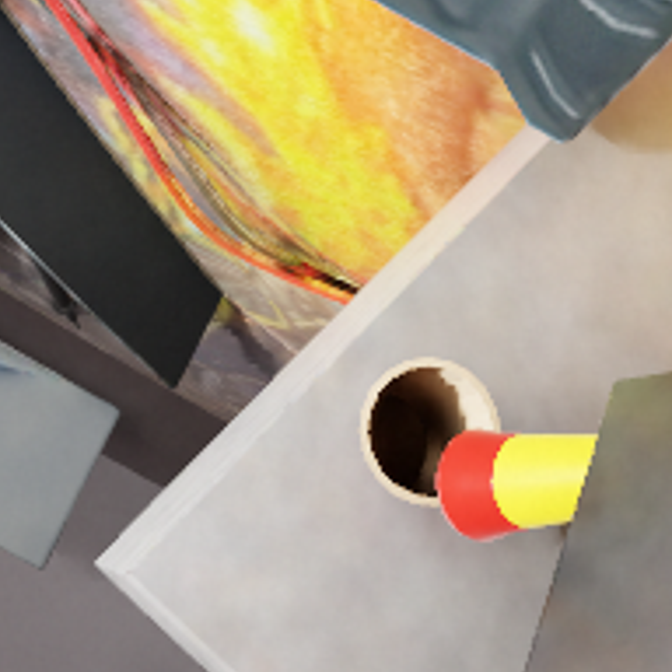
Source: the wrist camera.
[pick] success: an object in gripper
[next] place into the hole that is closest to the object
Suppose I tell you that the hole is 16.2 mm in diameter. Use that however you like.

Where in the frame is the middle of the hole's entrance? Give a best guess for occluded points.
[431, 431]
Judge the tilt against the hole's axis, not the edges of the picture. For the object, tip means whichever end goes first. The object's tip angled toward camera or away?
toward
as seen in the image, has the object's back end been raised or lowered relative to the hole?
it's been lowered.
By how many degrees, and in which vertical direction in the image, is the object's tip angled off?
3° up
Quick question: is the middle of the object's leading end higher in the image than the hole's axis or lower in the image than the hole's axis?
lower
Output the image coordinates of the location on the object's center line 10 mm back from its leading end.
[532, 481]
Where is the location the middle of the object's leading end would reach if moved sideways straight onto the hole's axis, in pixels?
[449, 427]
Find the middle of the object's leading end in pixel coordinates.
[470, 485]
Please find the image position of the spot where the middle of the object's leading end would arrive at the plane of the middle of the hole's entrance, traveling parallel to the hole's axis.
[451, 487]
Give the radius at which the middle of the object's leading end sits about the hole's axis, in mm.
7.3 mm
